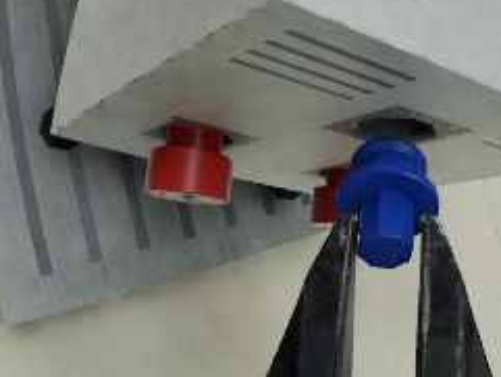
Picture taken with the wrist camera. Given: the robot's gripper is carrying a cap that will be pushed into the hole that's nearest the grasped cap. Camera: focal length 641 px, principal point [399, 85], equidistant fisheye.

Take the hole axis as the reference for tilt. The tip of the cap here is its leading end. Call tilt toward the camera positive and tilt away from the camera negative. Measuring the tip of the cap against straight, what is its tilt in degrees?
-34°
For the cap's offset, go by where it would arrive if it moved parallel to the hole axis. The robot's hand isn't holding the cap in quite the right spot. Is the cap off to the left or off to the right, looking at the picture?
It's off to the left.
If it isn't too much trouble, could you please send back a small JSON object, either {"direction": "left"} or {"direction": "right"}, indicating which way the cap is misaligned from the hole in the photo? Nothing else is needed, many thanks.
{"direction": "left"}
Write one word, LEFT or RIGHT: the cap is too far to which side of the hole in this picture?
LEFT
